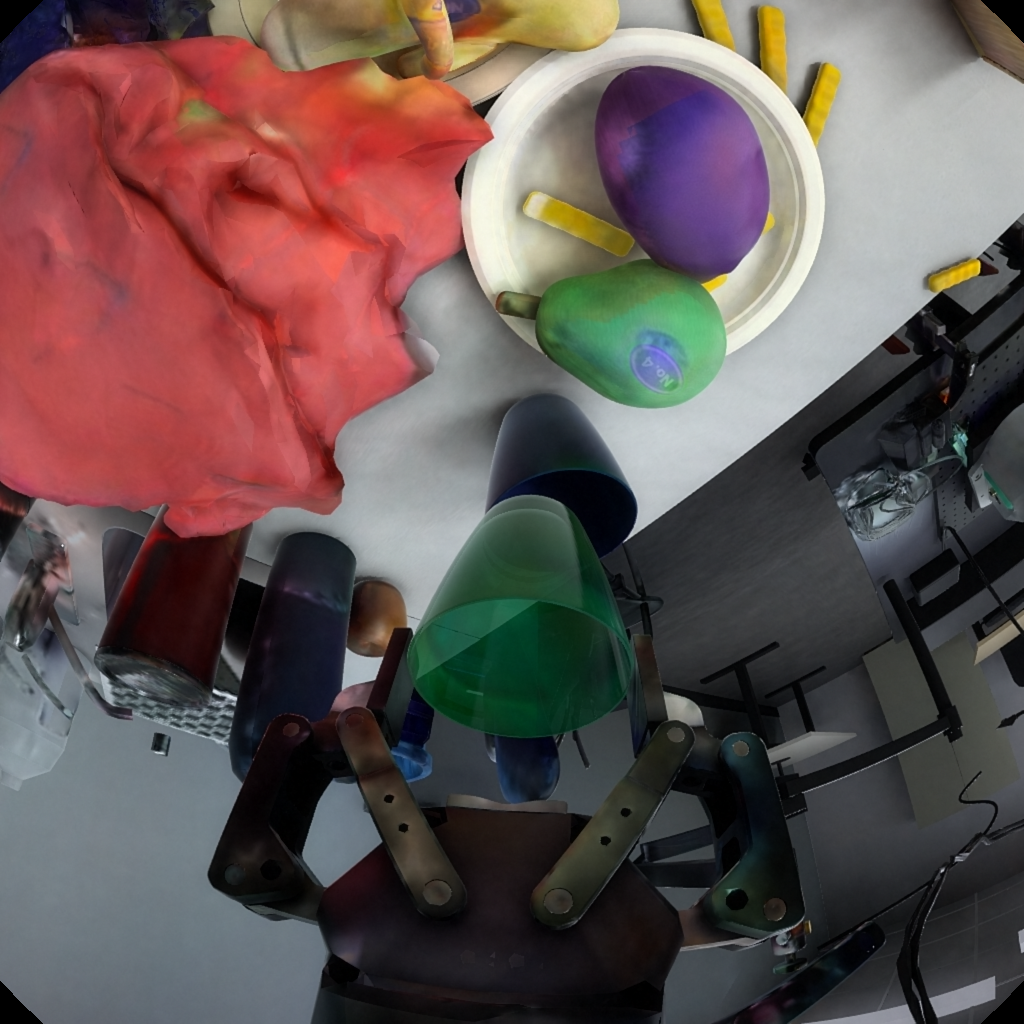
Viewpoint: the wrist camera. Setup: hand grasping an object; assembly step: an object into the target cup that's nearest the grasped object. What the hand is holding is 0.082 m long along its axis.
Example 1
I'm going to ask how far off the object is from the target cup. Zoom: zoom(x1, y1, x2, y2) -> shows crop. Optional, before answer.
zoom(320, 400, 750, 830)
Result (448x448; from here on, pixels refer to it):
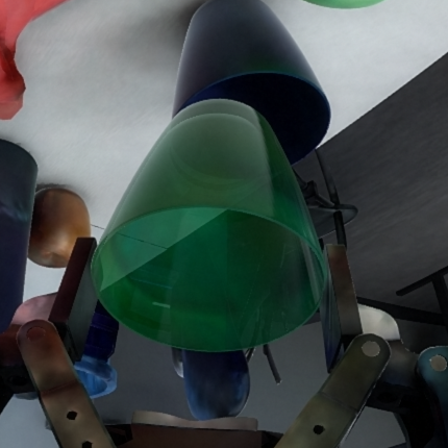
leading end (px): [219, 146]
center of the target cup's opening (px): [252, 130]
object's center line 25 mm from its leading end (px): [218, 181]
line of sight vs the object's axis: 35.9°
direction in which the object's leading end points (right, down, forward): [0.06, -0.54, 0.84]
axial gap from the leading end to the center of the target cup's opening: 12.0 mm
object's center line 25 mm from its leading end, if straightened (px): [225, 192]
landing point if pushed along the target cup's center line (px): [216, 126]
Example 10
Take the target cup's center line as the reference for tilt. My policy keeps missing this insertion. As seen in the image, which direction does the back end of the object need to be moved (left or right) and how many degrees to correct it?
Right, 4.9 degrees
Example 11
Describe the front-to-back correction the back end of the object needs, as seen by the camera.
Leaning away from the camera
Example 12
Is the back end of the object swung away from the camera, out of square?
No
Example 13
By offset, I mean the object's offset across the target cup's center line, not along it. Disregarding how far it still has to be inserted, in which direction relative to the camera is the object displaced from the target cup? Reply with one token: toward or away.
toward
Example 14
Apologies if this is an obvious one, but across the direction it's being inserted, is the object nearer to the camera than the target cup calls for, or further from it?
nearer
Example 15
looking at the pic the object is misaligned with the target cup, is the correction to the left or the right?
to the right
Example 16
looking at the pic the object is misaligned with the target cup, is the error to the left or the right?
to the left
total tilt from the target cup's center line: 17.3°
